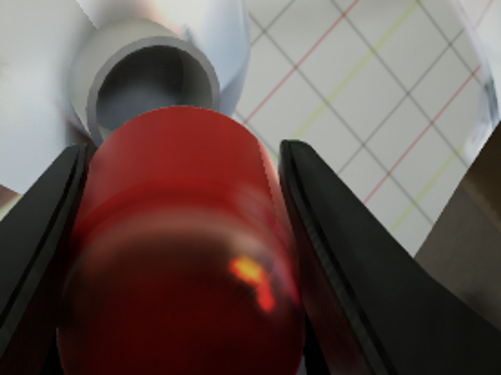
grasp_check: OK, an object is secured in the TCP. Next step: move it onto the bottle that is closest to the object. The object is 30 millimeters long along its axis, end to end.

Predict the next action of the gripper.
Swing the object's tail end 19.4 deg right and 3.8 deg up in the image, pivoting on its leading end. Move the object 9.7 mm up in the image. Then push it straight on.
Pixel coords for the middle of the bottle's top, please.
[156, 104]
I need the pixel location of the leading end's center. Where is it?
[181, 193]
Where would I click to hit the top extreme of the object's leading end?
[181, 101]
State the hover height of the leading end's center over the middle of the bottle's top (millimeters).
11.7 mm
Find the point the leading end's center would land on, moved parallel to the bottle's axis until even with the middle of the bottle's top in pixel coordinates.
[157, 162]
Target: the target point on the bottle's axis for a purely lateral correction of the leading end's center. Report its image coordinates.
[180, 129]
